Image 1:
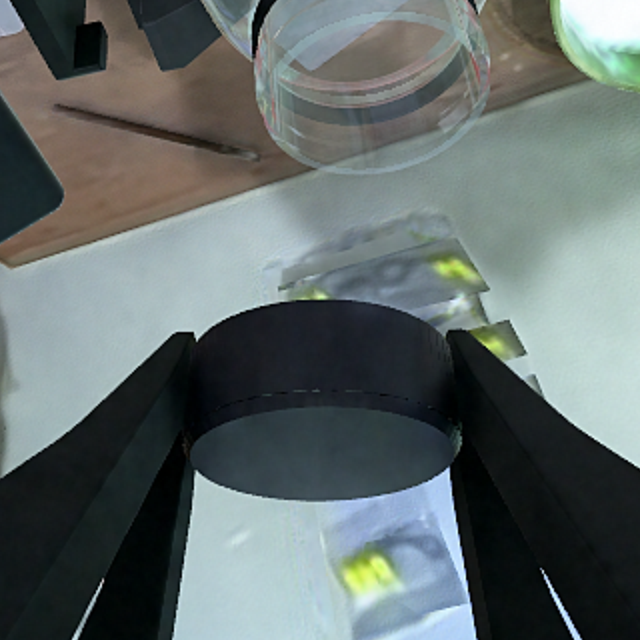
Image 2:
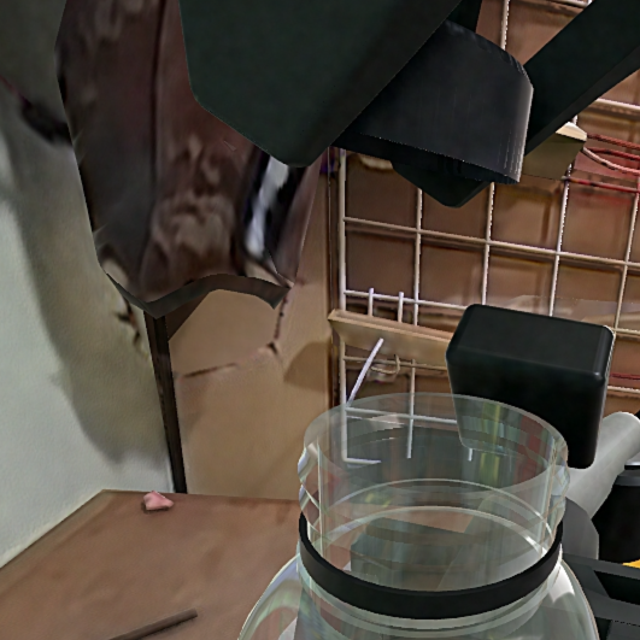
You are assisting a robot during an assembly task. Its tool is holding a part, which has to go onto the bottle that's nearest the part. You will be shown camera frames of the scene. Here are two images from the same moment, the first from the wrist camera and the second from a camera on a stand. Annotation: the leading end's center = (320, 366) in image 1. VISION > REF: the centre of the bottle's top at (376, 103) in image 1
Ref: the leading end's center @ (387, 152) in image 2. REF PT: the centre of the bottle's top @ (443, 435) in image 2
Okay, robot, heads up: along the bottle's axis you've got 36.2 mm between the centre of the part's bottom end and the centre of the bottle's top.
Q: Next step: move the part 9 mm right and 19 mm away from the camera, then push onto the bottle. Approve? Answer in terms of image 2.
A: No. That move goes the wrong way. Swing the part's back end 3.7 degrees left and 2.5 degrees towards the camera, pivoting on its leading end. Move the part 9 mm right and 19 mm towards the camera. Then guide it straight on.
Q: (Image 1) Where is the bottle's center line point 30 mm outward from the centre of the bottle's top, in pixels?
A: (405, 262)
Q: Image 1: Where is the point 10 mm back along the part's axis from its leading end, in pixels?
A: (321, 432)
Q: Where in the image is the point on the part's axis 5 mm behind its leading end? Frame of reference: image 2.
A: (391, 114)
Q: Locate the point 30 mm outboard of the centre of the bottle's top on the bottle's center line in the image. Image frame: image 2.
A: (458, 215)
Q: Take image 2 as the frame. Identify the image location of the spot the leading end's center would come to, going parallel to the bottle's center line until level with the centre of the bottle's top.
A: (382, 387)
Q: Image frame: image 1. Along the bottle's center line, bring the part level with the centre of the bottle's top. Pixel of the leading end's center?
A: (302, 176)
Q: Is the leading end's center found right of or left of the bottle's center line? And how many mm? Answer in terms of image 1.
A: 14 mm left
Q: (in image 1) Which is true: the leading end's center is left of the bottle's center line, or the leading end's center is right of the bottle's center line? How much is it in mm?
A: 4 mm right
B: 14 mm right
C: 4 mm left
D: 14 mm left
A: D
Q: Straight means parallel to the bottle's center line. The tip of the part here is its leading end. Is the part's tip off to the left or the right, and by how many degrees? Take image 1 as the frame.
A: The right, 3.7°
